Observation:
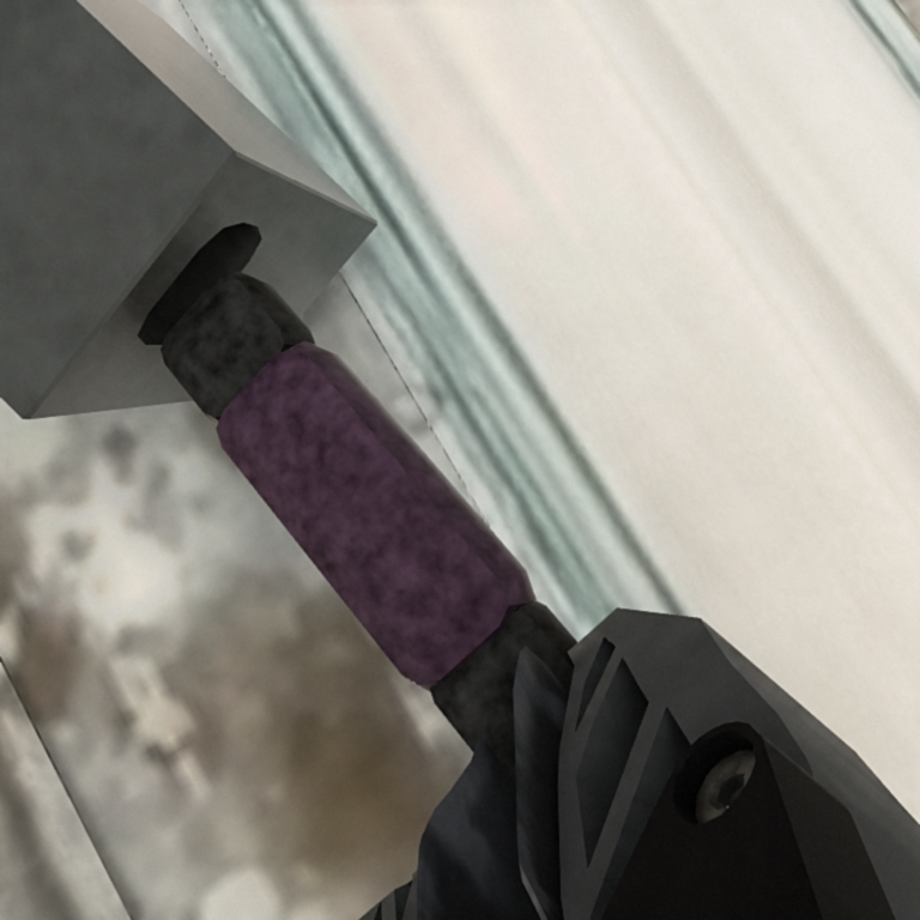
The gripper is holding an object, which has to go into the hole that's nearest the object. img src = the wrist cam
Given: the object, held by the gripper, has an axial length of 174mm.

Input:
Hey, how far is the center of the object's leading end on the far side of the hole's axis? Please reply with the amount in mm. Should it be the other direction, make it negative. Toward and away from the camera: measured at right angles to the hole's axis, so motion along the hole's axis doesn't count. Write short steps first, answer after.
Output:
Leading end at (205, 309), hole at (201, 285)
Gap along the axis ≈ 1.8 mm
Pushed straight in, it lands at (196, 300)
Its miss has a component of 6.6 px away from the camera
Scale that way ≈ 2.74 px/mm
Offset = 6.6 / 2.74 = 2.4 mm
Answer: 2.4

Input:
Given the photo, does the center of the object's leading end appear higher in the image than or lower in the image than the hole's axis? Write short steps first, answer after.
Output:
Leading end at (205, 309), hole at (201, 285)
Gap along the axis ≈ 1.8 mm
Pushed straight in, it lands at (196, 300)
Its miss has a component of 14.2 px down in the image
Scale that way ≈ 7.21 px/mm
Offset = 14.2 / 7.21 = 2.0 mm
Answer: lower

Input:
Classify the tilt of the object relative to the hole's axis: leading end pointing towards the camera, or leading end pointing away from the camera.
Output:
away

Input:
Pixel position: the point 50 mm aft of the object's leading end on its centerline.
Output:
(429, 581)

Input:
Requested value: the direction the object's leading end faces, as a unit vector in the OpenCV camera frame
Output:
[-0.64, -0.73, 0.24]

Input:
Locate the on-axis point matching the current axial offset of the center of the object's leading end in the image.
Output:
(210, 294)

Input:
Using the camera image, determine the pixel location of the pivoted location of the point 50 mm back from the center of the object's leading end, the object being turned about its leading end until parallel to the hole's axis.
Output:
(462, 557)
